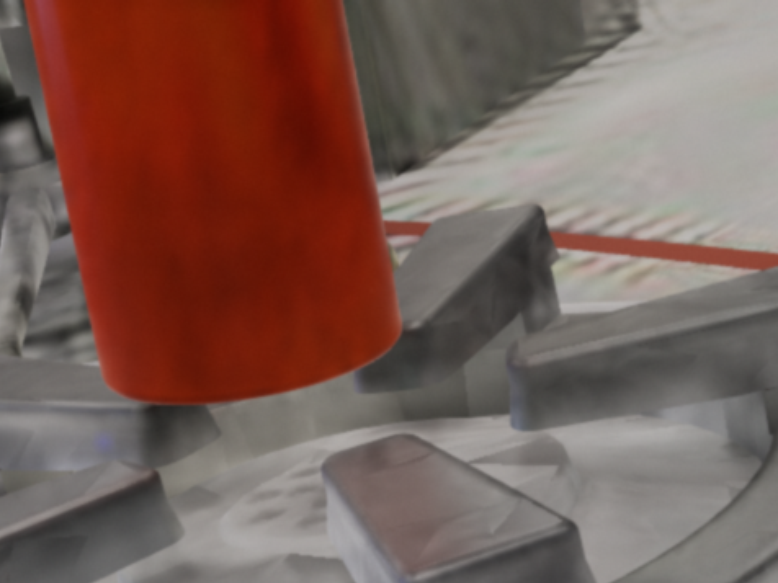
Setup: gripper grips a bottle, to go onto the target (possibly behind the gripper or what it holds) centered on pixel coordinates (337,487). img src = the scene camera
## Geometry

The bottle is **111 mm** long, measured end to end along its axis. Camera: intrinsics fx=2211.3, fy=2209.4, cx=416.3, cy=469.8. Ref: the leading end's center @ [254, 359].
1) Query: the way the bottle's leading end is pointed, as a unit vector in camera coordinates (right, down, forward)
[0.15, 0.94, 0.32]

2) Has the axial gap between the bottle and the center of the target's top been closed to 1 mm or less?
no

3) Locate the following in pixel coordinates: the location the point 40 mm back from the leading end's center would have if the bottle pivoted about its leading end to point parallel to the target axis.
[165, 26]

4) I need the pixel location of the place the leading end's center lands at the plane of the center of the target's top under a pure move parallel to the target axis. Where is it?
[290, 495]

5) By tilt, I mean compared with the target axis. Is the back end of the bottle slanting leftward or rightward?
It slants rightward.

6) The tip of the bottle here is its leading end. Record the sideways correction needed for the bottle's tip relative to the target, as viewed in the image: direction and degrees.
Right, 4°

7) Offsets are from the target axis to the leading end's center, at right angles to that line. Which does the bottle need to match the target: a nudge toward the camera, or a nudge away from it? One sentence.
It needs a nudge toward the camera.

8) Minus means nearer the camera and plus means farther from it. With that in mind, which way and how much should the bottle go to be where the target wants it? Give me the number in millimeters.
-1.4 mm
